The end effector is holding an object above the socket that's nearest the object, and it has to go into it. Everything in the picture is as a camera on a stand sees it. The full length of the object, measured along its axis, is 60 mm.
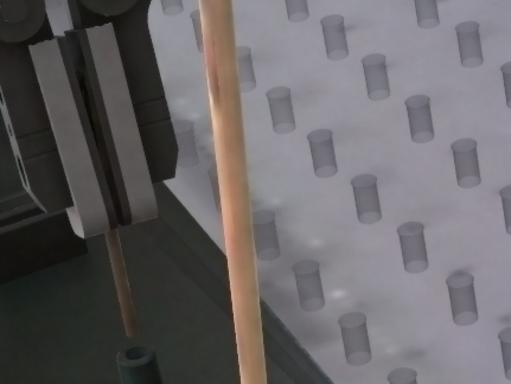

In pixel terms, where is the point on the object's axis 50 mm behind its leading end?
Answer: [86, 117]

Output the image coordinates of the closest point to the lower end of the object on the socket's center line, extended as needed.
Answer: [130, 330]

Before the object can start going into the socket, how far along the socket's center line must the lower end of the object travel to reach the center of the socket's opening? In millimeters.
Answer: 5.5 mm

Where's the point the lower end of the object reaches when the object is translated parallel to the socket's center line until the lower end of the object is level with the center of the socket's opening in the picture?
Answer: [137, 357]

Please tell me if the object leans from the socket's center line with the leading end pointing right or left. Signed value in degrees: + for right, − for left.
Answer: 0

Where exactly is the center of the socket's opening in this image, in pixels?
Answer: [136, 353]

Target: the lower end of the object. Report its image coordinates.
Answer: [132, 334]

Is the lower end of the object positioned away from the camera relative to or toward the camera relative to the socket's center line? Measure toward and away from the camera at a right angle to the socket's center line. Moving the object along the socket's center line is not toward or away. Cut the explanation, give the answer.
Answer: Toward

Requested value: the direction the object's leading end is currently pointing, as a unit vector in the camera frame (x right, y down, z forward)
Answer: [0.15, 0.84, 0.53]
